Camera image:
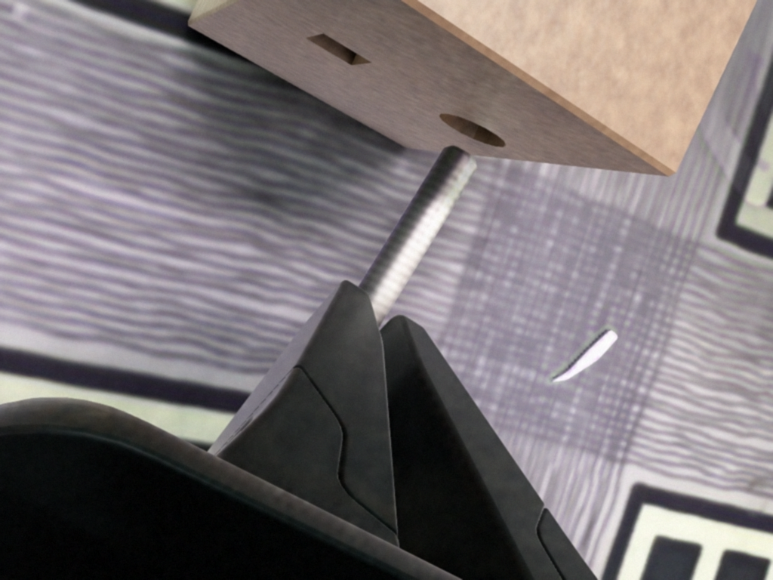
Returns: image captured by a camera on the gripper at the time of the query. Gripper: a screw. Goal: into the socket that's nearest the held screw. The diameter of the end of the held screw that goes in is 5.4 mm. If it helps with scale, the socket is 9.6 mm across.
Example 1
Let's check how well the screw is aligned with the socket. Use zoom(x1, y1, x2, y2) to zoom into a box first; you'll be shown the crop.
zoom(320, 60, 630, 370)
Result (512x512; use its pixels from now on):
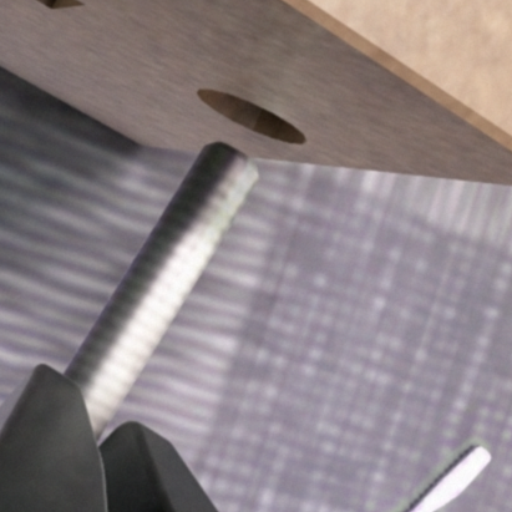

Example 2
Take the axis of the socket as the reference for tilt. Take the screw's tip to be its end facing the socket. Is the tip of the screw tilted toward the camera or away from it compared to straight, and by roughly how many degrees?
Away from the camera, 3°

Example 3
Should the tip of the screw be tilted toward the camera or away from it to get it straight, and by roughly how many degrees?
Toward the camera, 3°

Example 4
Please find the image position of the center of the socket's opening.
(251, 117)

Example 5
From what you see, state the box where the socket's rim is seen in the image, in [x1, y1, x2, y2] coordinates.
[197, 89, 306, 144]

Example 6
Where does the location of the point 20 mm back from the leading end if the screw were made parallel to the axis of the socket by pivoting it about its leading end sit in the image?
(136, 369)

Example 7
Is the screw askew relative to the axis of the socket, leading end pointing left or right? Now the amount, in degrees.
Right, 7°

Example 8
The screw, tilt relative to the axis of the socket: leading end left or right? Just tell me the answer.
Right

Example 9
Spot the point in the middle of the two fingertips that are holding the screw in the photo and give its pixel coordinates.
(51, 439)

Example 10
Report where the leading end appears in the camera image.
(236, 155)

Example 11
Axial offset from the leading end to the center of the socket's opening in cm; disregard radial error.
0.2 cm

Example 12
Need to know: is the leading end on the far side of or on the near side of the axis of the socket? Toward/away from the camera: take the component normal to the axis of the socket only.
Far side

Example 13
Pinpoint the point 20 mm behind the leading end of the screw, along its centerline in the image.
(111, 356)

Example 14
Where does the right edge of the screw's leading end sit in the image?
(264, 172)

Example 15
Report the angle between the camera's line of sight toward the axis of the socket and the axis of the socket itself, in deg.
78°
